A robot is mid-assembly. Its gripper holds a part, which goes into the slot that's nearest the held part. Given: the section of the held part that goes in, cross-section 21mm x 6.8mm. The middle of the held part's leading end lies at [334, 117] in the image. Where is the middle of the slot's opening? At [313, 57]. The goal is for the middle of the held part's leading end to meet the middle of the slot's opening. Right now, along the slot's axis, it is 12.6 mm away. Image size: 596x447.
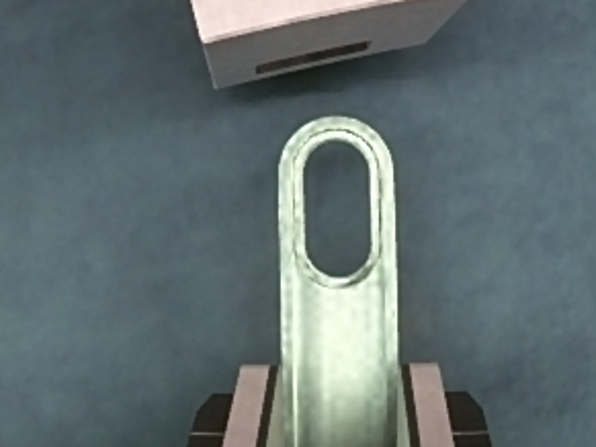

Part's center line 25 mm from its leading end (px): [338, 255]
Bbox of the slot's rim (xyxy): [255, 39, 373, 75]
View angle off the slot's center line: 77.6°
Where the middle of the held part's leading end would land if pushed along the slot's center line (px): [317, 52]

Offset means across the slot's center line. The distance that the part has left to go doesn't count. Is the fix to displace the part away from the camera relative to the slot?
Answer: Yes

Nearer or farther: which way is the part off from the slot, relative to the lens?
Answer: Nearer

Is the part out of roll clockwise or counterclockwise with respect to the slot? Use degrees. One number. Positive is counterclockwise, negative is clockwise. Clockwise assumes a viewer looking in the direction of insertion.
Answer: 8.0

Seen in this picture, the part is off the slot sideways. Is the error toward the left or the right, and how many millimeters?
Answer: Toward the right, 0.9 mm

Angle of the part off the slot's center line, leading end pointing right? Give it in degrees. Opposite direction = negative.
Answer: 12.5

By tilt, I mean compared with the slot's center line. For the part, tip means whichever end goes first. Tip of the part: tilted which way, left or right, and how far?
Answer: 12.5° to the right
